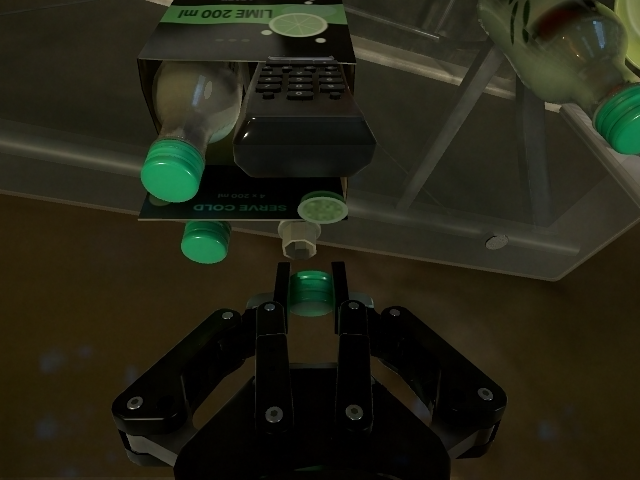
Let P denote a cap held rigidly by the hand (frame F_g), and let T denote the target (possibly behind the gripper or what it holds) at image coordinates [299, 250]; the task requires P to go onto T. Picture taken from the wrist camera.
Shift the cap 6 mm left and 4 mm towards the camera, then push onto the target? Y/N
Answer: No. Swing the cap's back end 8 degrees towards the camera, pivoting on its leading end. Then make that move, and guide it straight on.
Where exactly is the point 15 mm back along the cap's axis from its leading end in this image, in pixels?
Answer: x=311, y=306
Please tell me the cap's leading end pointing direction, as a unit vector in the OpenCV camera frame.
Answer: [-0.02, -0.85, 0.52]
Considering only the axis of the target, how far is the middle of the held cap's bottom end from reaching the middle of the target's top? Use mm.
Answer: 19 mm
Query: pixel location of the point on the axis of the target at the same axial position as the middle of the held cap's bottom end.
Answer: x=299, y=277
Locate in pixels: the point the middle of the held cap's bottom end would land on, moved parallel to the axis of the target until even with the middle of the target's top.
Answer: x=310, y=253
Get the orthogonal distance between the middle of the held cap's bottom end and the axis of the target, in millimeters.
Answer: 7 mm
